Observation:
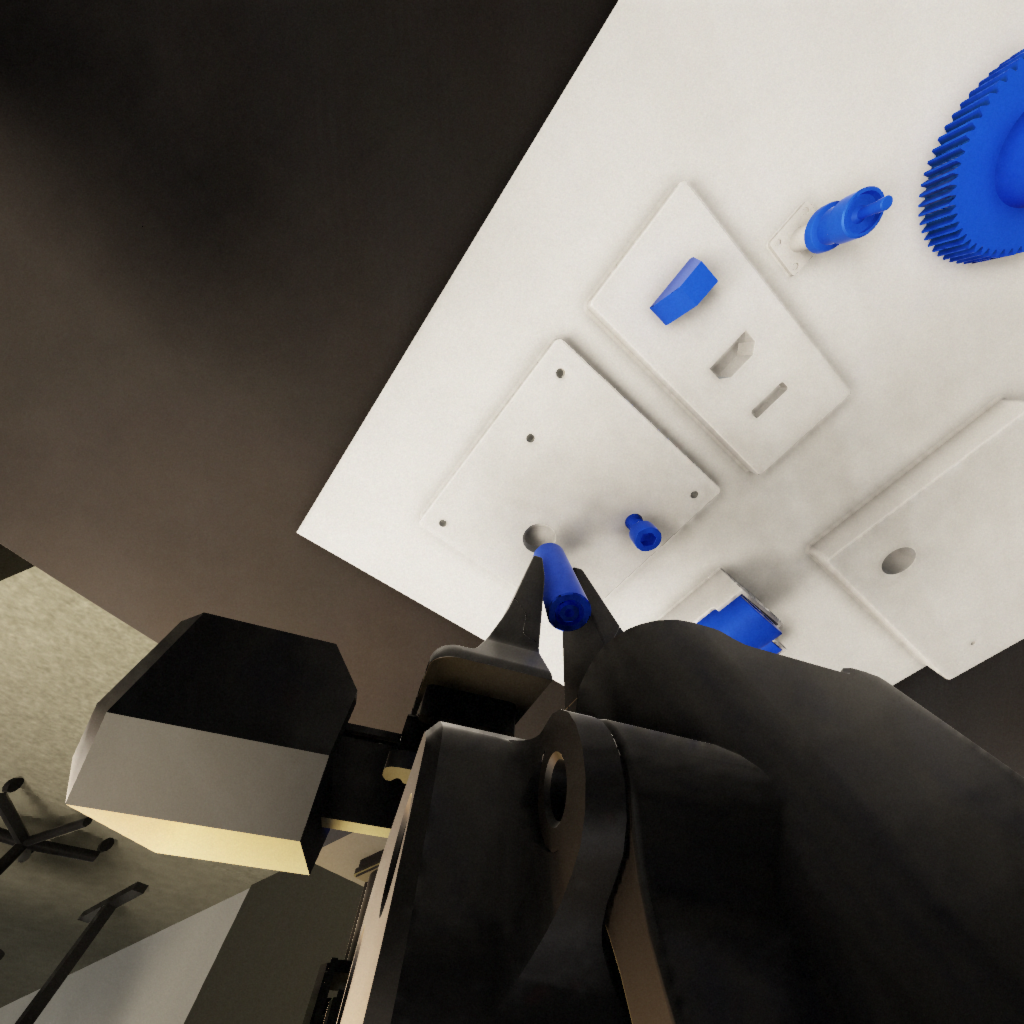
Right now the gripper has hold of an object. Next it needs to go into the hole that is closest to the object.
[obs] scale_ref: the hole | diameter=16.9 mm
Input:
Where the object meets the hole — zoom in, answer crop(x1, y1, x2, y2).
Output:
crop(500, 500, 680, 680)
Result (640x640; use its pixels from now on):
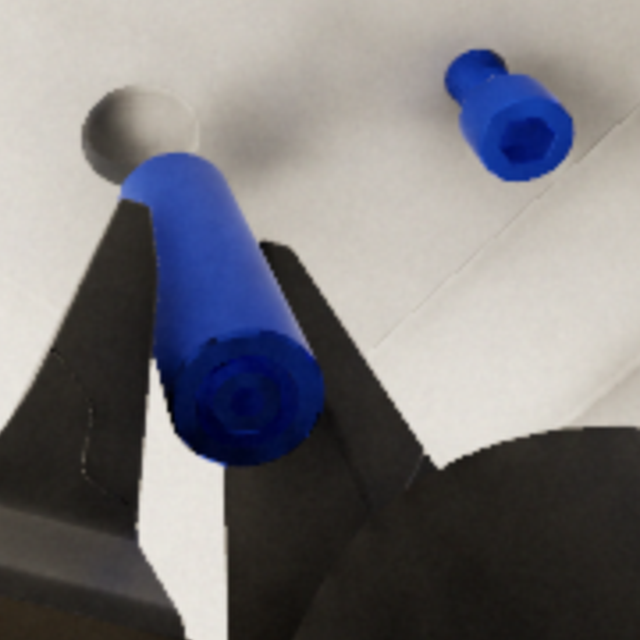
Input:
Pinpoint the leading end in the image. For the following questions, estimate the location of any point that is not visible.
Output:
(174, 204)
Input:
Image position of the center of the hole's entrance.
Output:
(140, 137)
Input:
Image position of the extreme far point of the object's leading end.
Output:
(185, 254)
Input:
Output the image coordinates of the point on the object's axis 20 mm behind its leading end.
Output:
(198, 270)
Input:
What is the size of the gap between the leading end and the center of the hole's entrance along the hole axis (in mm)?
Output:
11.2
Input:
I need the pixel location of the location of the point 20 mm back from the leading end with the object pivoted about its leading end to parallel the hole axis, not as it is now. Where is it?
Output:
(194, 288)
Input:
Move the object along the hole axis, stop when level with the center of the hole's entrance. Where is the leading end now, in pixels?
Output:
(165, 164)
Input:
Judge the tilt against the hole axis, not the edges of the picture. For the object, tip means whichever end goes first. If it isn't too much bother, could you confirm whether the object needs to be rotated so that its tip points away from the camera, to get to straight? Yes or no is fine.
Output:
No
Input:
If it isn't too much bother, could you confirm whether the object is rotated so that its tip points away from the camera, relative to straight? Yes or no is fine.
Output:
Yes
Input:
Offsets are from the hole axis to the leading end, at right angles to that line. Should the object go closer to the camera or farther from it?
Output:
Closer
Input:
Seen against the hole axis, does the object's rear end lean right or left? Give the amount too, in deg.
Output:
3° right
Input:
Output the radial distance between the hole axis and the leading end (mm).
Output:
6.1
